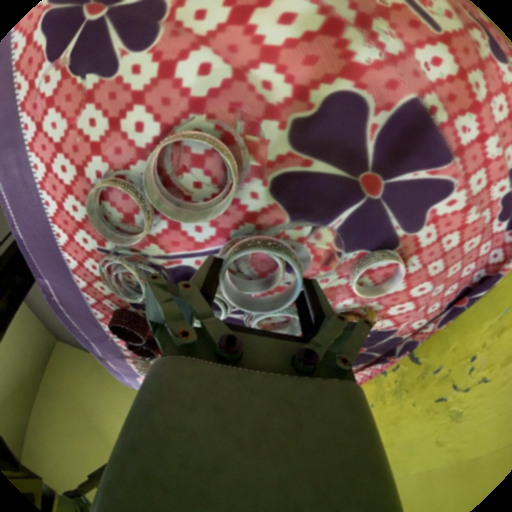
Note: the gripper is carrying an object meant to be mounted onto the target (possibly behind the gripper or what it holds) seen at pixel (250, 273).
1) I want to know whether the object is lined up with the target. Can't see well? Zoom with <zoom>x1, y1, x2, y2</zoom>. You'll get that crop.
<zoom>160, 140, 340, 320</zoom>
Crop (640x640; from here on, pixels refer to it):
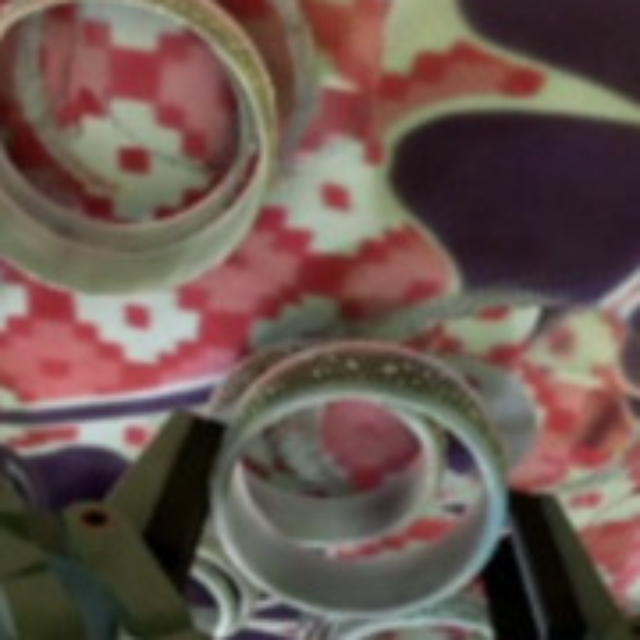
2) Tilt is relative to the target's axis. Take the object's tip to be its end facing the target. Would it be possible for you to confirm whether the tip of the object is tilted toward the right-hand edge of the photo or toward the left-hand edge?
It is tilted toward the right-hand edge.
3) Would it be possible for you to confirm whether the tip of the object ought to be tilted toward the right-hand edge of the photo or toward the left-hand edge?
It ought to be tilted toward the left-hand edge.
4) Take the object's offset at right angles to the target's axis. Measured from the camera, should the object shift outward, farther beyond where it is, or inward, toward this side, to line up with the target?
Outward
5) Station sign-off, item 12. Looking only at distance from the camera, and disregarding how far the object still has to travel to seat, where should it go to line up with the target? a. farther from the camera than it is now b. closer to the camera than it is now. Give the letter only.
a
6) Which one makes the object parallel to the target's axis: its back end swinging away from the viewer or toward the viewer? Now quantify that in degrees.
Away, 11.9 degrees
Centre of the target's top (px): (320, 474)
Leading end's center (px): (360, 465)
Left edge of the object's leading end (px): (222, 456)
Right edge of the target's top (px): (443, 479)
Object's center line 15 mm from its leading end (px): (357, 504)
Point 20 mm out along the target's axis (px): (317, 534)
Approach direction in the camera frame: [0.03, -0.68, 0.74]
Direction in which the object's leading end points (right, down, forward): [0.05, -0.51, 0.86]
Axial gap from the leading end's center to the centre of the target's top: 14.2 mm
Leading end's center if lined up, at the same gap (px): (318, 516)
